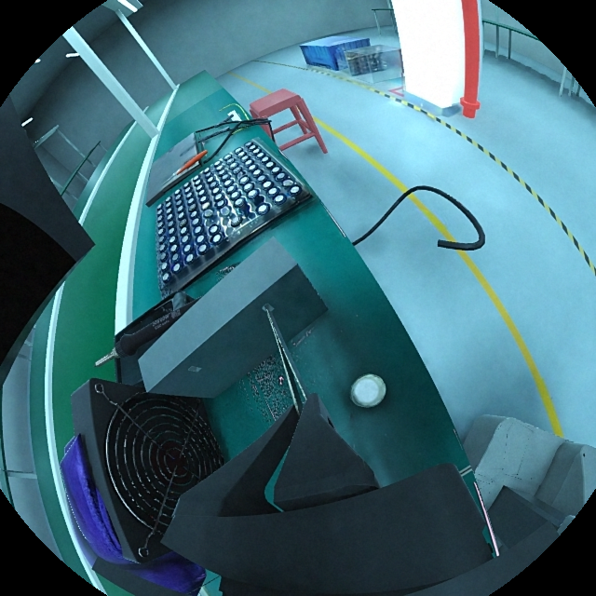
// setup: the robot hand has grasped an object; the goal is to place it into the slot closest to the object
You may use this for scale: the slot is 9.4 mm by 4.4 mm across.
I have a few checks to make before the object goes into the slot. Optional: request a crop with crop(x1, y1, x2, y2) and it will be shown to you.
crop(220, 260, 320, 360)
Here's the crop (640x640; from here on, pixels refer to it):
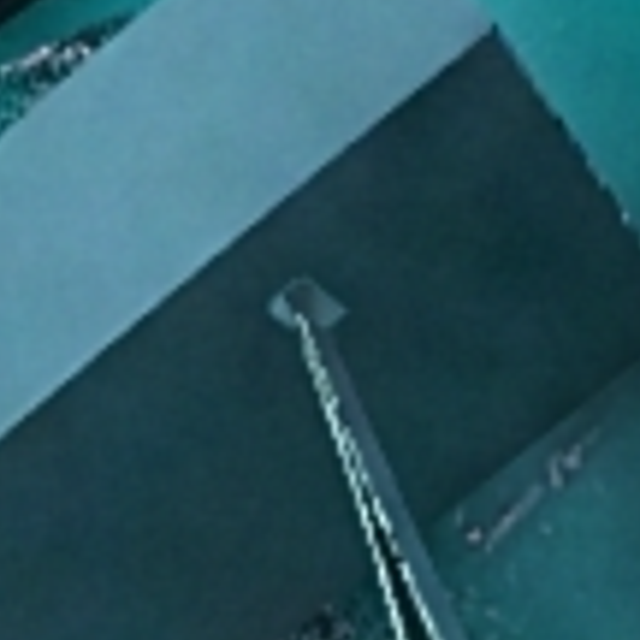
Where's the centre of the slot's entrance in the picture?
(306, 309)
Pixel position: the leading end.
(311, 326)
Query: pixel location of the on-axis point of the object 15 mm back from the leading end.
(363, 466)
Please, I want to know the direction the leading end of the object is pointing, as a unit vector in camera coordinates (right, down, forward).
[-0.36, -0.80, 0.47]
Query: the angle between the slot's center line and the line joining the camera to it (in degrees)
58 degrees
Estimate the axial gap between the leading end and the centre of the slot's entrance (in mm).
4.9 mm
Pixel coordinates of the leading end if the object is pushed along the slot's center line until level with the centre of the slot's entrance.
(286, 289)
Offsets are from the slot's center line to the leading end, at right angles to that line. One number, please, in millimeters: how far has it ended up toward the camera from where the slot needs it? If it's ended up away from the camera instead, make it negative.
+5.0 mm
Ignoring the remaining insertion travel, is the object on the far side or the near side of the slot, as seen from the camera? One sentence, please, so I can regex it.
It is on the near side.
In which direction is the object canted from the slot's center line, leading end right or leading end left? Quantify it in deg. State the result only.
right, 12 degrees
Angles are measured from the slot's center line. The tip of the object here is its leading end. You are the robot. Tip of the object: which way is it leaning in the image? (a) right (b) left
a
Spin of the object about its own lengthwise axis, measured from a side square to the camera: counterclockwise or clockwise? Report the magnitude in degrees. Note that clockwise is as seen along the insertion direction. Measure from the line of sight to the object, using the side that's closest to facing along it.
Can't tell exactly from this view: somewhere between 3 degrees clockwise and 36 degrees counterclockwise. I'd look again from closer, or from another side.
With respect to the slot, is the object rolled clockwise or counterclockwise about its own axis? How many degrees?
Can't tell exactly from this view: probably between 29 degrees clockwise and 10 degrees counterclockwise. I'd look again from closer, or from another side.
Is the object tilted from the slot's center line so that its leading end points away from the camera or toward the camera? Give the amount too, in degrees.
toward, 2 degrees
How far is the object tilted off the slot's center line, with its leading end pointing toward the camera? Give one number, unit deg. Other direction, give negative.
2
